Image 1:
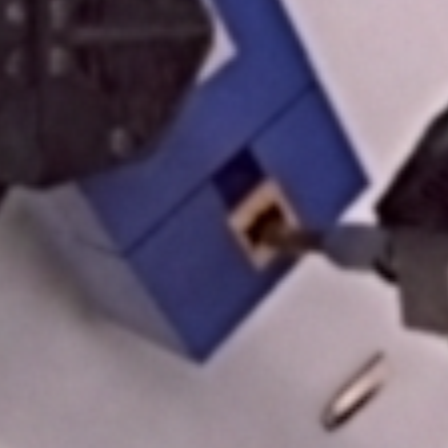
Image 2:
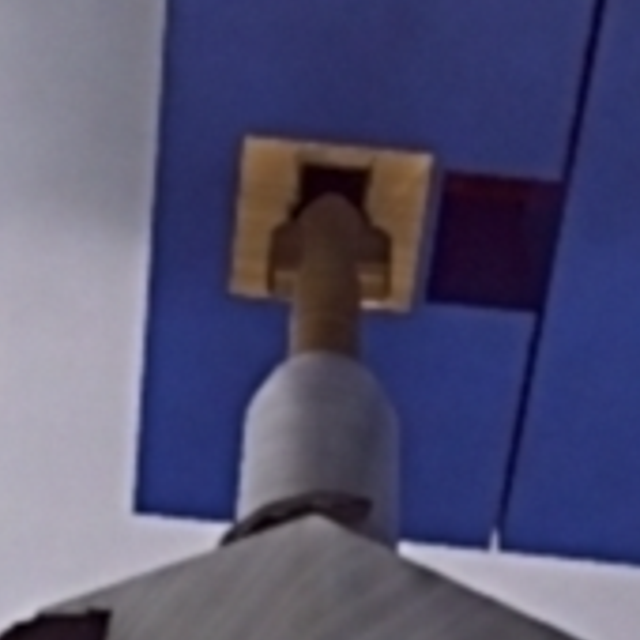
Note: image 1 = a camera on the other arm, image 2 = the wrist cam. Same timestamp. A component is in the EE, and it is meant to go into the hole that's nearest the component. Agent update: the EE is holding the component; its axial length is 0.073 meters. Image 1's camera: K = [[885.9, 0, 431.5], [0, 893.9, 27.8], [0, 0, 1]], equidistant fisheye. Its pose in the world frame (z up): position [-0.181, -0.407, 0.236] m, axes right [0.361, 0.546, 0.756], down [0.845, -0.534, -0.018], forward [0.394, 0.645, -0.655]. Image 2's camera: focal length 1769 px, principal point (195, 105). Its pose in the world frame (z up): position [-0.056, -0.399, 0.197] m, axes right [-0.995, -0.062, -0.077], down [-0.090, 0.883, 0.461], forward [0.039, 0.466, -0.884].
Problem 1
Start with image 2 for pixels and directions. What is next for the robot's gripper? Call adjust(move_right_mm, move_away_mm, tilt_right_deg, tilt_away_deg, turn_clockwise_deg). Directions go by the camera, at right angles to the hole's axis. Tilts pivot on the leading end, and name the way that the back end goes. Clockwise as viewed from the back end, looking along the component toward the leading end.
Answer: adjust(-0.3, 4.0, 1, -6, 0)
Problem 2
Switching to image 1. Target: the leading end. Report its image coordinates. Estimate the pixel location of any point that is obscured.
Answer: (262, 235)
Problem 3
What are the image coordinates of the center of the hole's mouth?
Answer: (265, 224)
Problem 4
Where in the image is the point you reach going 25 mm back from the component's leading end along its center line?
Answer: (333, 244)
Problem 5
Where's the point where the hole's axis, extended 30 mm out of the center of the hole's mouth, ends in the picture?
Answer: (343, 241)
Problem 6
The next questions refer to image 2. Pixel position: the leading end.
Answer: (331, 205)
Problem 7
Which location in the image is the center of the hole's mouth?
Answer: (328, 227)
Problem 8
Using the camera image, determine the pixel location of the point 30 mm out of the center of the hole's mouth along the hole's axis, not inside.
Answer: (324, 421)
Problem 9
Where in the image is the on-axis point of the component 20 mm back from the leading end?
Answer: (325, 349)
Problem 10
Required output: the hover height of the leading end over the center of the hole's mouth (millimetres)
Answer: 3
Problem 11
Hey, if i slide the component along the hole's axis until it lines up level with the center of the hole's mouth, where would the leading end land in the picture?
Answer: (332, 191)
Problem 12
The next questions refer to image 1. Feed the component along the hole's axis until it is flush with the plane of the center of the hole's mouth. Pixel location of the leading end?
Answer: (256, 234)
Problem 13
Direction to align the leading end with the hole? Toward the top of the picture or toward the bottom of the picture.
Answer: up
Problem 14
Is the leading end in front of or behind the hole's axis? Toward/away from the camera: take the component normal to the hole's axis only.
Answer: in front
